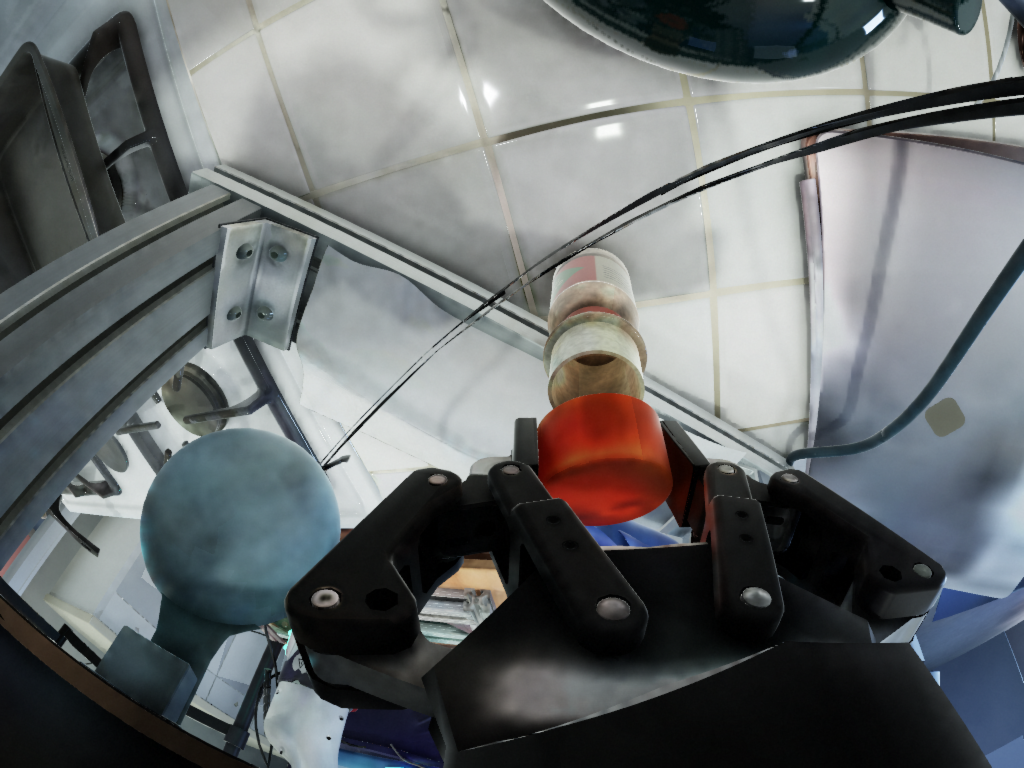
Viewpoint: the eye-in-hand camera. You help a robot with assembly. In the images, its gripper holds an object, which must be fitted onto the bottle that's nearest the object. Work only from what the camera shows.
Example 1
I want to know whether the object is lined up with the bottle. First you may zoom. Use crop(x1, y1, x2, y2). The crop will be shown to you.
crop(480, 250, 750, 520)
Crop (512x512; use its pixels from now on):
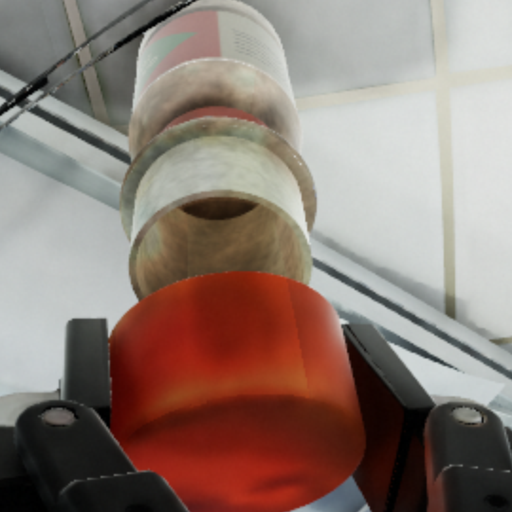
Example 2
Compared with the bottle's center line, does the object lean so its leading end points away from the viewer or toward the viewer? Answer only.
Toward
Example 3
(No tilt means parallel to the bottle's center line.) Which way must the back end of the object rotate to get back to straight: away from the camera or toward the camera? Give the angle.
Toward the camera, 13°
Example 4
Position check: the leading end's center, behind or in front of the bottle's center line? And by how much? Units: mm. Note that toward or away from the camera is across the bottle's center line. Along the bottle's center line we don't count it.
In front, 1.8 mm
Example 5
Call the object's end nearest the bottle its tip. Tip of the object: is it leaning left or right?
Left.
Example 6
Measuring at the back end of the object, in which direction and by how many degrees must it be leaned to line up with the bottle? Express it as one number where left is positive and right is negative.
+5°
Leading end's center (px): x=224, y=349
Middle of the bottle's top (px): x=220, y=269
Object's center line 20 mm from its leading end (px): x=236, y=444
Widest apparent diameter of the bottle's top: 184 px
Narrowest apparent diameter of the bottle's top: 151 px
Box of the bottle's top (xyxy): [127, 189, 312, 341]
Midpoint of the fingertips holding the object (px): x=217, y=364
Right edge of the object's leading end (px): x=340, y=337
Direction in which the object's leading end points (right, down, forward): [0.01, -0.73, 0.68]
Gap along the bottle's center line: 27.2 mm
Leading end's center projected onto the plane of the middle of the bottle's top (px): x=221, y=262
